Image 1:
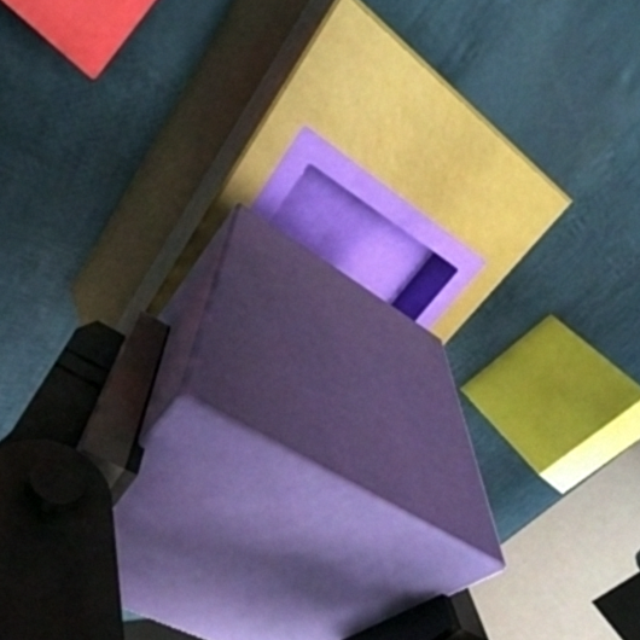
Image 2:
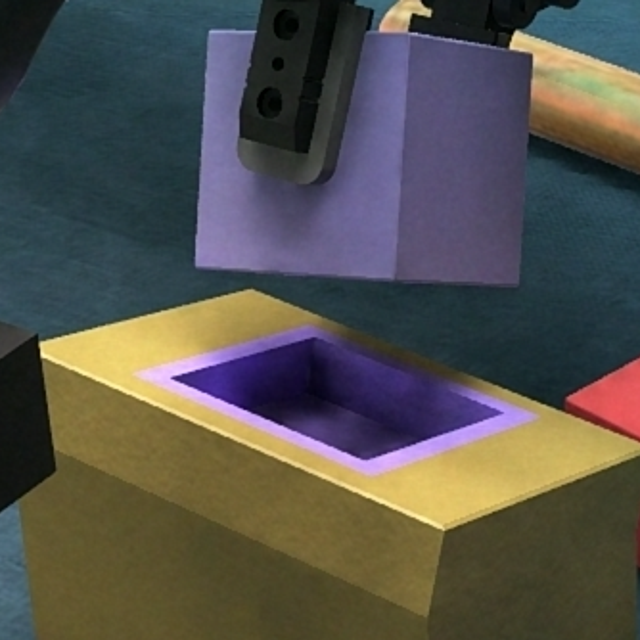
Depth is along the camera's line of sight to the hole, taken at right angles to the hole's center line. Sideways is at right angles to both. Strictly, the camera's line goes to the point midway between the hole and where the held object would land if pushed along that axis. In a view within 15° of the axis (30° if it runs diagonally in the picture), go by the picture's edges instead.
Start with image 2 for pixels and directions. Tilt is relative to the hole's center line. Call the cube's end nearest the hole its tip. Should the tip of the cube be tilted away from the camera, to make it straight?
Yes
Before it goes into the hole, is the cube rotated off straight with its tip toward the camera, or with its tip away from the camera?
It's rotated with its tip toward the camera.
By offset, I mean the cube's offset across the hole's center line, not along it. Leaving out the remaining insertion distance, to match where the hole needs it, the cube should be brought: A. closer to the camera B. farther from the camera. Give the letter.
A
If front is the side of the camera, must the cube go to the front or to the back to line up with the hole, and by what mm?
To the front, 19 mm.
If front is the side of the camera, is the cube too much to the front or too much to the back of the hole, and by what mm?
Too much to the back, 19 mm.
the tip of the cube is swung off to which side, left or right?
right
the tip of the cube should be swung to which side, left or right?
left
